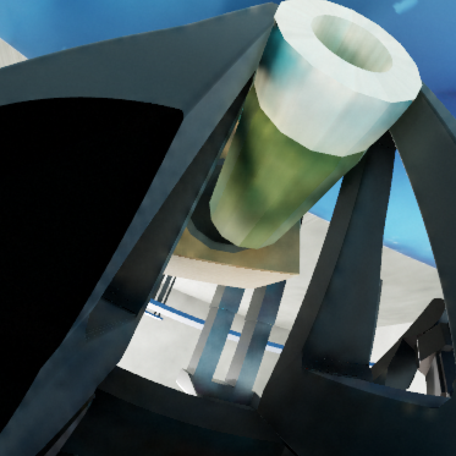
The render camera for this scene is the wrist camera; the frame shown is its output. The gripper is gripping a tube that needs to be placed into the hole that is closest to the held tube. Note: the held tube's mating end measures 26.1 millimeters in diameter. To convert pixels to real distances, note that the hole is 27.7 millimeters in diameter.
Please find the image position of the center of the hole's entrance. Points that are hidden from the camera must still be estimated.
(227, 203)
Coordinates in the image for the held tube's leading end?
(250, 209)
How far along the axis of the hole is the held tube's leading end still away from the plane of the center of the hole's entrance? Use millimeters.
2.2 mm
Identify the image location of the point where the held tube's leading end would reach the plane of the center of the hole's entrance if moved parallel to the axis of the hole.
(247, 212)
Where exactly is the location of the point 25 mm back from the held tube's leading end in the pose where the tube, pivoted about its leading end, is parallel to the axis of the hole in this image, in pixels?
(288, 175)
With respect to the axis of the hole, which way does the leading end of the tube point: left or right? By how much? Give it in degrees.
7 degrees right
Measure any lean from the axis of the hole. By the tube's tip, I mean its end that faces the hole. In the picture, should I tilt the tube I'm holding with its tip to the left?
Yes
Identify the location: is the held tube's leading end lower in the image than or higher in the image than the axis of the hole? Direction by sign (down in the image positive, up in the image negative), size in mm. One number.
2.3
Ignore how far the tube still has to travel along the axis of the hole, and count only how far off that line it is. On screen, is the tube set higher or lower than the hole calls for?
lower
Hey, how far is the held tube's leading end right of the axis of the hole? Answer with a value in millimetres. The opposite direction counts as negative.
6.7
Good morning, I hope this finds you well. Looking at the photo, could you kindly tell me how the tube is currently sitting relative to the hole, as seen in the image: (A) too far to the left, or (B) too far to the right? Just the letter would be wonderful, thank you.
B
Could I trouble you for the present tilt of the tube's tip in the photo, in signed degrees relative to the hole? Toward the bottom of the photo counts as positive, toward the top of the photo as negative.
+3°
